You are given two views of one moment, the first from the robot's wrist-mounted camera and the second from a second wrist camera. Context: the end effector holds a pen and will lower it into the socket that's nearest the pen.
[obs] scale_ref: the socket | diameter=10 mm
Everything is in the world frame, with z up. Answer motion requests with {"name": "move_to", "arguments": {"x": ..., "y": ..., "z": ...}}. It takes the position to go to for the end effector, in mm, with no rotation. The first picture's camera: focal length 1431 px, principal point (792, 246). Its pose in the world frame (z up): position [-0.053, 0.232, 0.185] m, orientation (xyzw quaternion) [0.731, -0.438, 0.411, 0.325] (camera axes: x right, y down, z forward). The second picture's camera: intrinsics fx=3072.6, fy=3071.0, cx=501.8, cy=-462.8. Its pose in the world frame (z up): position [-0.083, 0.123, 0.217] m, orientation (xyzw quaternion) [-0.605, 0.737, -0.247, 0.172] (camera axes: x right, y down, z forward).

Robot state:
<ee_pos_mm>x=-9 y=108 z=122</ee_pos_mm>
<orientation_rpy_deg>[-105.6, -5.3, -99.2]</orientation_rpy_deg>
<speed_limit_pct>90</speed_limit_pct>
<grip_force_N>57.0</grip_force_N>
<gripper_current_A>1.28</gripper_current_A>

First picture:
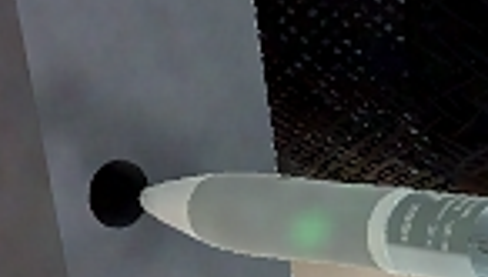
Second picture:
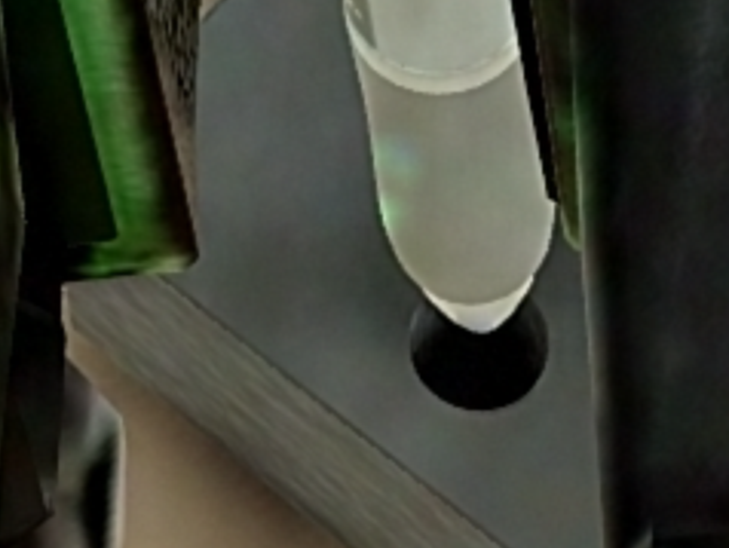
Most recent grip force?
57.0 N
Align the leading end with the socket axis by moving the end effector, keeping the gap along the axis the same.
{"name": "move_to", "arguments": {"x": -9, "y": 108, "z": 122}}
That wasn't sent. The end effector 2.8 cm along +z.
{"name": "move_to", "arguments": {"x": -9, "y": 108, "z": 150}}
